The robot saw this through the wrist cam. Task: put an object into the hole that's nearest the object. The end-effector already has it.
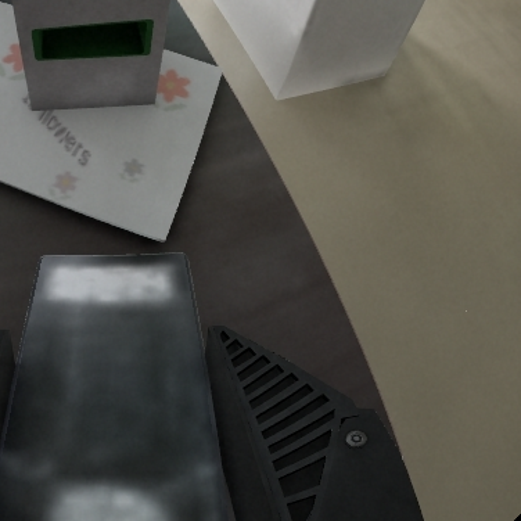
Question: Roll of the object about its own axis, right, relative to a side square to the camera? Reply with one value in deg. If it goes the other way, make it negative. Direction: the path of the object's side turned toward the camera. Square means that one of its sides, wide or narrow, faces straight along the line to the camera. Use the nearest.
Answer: 0

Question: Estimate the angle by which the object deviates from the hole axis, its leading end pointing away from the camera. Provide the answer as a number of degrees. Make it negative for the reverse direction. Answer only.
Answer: 27

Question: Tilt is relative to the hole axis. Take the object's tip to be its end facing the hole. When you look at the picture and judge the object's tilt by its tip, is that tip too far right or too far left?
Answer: The tip is too far right.

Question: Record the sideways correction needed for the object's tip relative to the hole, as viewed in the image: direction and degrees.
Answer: Left, 4°

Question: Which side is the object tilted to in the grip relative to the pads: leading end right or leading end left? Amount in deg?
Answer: Right, 2 degrees

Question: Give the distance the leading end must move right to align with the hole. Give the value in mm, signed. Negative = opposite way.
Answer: 0.2

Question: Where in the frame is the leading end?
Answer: (112, 269)

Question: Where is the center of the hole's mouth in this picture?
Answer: (92, 40)

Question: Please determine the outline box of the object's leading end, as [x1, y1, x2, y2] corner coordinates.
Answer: [40, 250, 185, 285]

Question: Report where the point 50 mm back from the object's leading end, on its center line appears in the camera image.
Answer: (109, 386)

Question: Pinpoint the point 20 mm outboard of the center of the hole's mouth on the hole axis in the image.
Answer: (95, 66)

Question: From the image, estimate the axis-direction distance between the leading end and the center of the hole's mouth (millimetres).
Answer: 124.6 mm

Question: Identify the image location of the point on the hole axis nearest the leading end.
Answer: (113, 269)
